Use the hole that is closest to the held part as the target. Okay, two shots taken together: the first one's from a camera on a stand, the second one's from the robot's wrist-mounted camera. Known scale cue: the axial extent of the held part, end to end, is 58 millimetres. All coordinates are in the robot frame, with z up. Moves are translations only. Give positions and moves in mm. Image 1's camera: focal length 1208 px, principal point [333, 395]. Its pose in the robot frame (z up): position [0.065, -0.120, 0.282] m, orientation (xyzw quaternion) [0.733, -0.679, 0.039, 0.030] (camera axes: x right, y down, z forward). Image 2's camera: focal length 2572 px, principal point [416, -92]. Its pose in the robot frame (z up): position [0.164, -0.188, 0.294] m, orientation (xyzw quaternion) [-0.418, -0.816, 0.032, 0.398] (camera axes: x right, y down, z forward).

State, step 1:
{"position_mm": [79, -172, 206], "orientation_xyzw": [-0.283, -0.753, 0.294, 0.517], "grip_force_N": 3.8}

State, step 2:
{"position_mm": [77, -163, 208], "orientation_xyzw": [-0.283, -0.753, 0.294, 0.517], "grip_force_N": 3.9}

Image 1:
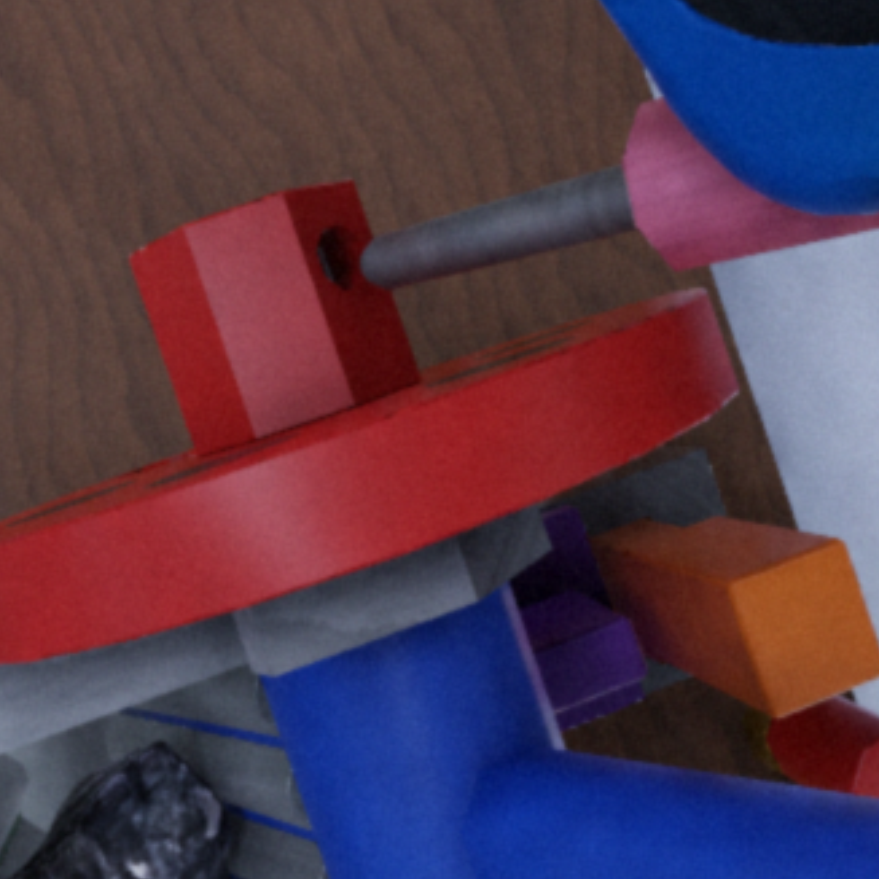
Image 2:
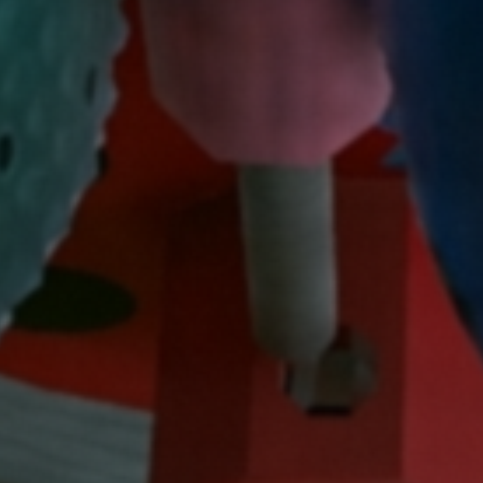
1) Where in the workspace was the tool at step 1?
[79, -172, 206]
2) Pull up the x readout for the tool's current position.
77
